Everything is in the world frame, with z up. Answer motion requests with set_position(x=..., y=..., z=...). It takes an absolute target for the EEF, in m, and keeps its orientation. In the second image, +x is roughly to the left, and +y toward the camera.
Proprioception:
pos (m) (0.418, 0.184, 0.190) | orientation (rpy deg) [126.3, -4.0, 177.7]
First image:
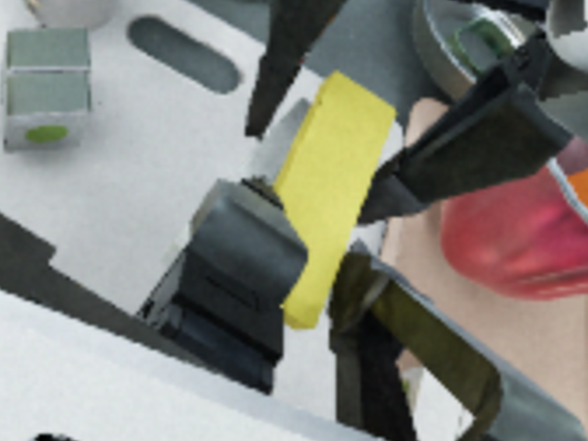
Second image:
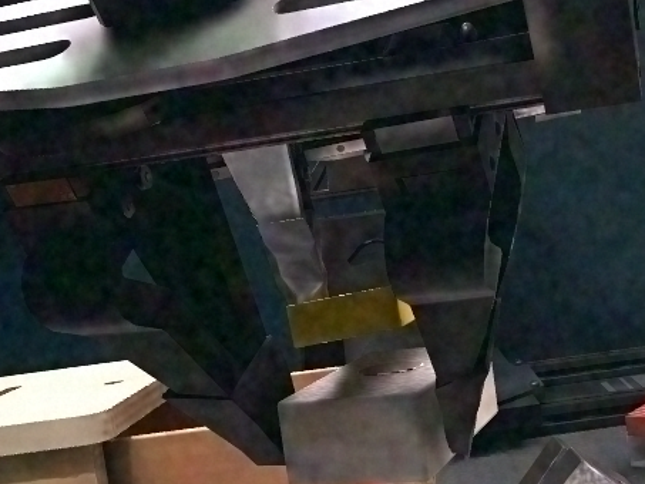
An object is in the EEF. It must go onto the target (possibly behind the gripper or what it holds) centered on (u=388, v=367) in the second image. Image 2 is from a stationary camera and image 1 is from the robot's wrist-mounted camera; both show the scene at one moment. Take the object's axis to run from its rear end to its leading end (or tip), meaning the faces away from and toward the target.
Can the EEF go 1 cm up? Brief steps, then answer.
Now at (0.418, 0.184, 0.190)
Move by (0.000, 0.000, 0.010)
x: 0.418 + 0.000 = 0.418
y: 0.184 + 0.000 = 0.184
z: 0.190 + 0.010 = 0.200
So: set_position(x=0.418, y=0.184, z=0.200)
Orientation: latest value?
[126.3, -4.0, 177.7]
